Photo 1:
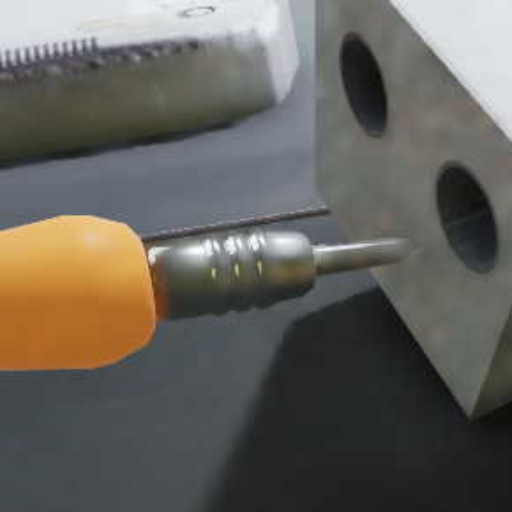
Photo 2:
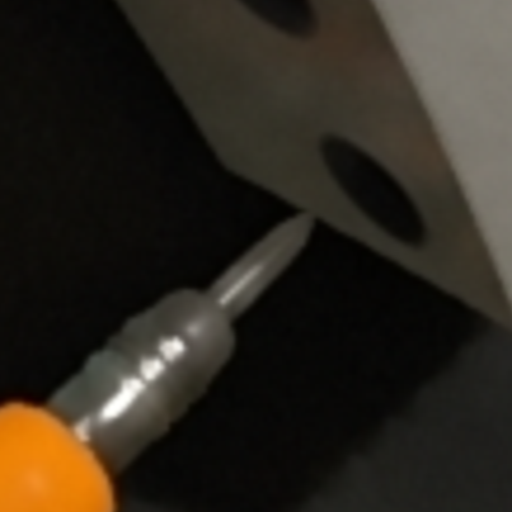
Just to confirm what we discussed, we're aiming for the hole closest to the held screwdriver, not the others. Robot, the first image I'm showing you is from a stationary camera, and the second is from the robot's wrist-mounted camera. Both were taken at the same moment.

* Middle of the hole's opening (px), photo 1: (465,218)
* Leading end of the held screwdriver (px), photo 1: (422,246)
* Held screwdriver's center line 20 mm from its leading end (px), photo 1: (274,266)
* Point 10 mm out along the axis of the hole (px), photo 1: (398,244)
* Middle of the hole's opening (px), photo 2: (373,191)
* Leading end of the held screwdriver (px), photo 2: (311,215)
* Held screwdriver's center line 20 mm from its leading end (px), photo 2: (179,345)
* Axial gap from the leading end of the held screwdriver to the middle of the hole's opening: 5.8 mm
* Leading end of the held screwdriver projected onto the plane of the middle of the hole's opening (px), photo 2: (350,177)
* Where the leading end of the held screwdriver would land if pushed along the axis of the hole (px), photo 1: (459,232)

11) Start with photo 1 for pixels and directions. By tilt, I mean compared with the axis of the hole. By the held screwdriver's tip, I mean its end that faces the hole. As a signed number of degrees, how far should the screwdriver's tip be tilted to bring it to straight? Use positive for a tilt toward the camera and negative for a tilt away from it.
+3°

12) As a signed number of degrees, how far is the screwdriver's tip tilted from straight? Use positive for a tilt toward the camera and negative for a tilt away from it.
-3°

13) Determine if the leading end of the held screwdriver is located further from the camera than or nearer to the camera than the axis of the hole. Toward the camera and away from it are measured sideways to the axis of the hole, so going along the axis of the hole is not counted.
Further

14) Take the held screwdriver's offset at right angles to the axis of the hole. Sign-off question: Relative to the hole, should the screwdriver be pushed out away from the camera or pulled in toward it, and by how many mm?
In toward the camera, 3.0 mm

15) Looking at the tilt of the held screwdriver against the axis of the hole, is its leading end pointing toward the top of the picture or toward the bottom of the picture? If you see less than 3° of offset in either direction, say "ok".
Down
